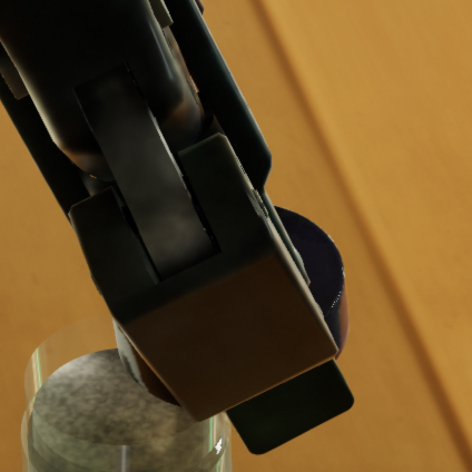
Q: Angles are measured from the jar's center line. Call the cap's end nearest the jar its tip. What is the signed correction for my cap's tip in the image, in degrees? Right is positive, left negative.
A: -6.1°
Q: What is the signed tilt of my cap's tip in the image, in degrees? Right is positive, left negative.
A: 6.1°
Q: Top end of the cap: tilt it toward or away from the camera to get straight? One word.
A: away
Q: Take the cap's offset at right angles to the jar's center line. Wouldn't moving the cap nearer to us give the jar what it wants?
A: No
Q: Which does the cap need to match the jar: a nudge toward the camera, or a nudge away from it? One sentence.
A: It needs a nudge away from the camera.
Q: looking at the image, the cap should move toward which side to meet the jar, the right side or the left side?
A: the left side
